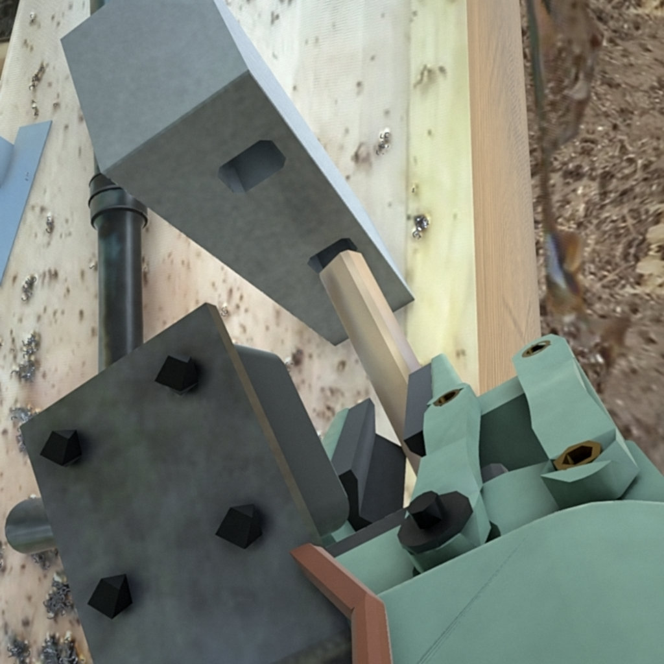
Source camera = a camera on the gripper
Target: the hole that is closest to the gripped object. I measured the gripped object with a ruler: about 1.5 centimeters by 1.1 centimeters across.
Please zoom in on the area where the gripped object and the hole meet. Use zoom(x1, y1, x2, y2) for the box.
zoom(220, 180, 490, 450)
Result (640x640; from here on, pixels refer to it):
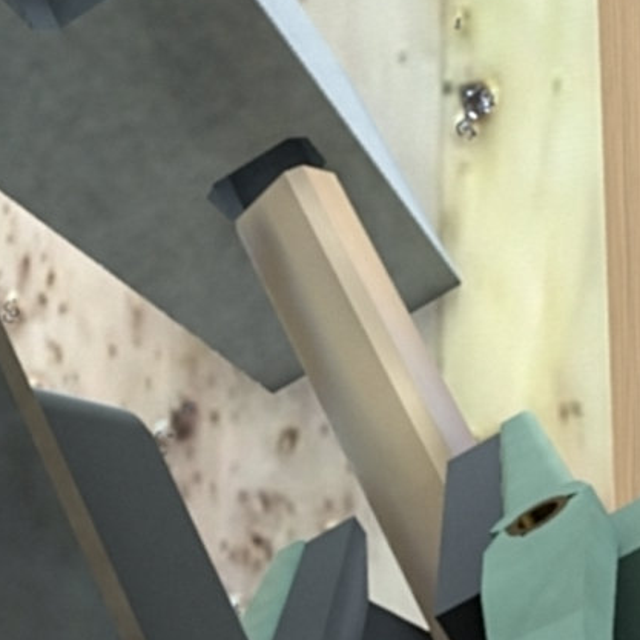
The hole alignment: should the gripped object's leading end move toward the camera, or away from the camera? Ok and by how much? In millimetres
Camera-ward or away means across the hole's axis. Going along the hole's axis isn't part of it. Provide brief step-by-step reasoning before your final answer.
Leading end at [285, 202], hole at [267, 179]
Gap along the axis ≈ 7.2 mm
Pushed straight in, it lands at [266, 165]
Its miss has a component of 13.1 px toward the camera
Scale that way ≈ 3.58 px/mm
Offset = 13.1 / 3.58 = 3.7 mm
Answer: Away, 3.7 mm
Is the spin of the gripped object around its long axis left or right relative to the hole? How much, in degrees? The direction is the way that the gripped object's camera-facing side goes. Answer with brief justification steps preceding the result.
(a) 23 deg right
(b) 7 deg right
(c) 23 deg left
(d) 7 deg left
Across its leading end, its midline runs from [252, 234] to [318, 169]
Matched to the hole, that would run from [241, 229] to [329, 175]
So it's rolled about 23° left
Answer: c
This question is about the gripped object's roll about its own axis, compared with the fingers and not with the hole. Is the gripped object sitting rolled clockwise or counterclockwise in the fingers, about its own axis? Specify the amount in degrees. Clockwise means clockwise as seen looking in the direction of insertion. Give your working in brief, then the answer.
Across its leading end, its midline runs from [252, 234] to [318, 169]
Square in the fingers, that would run from [242, 230] to [328, 174]
So it's rolled about 20° counterclockwise
Answer: Counterclockwise, 20 deg
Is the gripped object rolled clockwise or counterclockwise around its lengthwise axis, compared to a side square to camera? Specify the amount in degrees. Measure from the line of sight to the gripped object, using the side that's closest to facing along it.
Counterclockwise, 32 deg
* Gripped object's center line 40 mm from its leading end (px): [402, 433]
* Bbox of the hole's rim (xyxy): [200, 129, 331, 226]
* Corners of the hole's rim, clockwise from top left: [200, 191], [301, 129], [331, 167], [235, 226]
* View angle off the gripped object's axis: 60 deg
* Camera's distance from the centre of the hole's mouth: 21.6 cm
